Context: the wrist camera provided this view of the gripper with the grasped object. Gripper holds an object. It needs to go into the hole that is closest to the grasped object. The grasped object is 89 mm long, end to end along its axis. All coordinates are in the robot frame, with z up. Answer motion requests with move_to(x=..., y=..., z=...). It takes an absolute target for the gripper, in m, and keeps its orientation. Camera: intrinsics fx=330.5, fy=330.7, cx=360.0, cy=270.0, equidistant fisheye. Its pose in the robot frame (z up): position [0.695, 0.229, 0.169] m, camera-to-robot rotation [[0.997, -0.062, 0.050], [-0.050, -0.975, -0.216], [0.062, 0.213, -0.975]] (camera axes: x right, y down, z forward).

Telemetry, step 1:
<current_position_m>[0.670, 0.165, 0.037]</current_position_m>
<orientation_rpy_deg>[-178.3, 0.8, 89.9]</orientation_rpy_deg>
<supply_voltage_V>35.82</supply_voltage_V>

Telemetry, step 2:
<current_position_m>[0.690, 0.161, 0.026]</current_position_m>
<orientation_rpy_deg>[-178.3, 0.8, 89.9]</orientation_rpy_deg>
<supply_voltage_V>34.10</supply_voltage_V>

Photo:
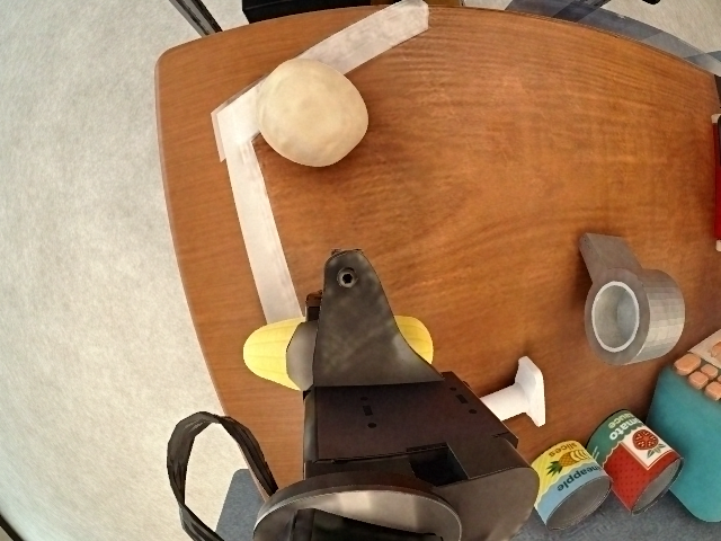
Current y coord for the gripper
0.161
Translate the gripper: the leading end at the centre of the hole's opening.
move_to(x=0.797, y=0.164, z=0.028)
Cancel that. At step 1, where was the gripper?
[0.670, 0.165, 0.037]
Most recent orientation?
[-178.3, 0.8, 89.9]
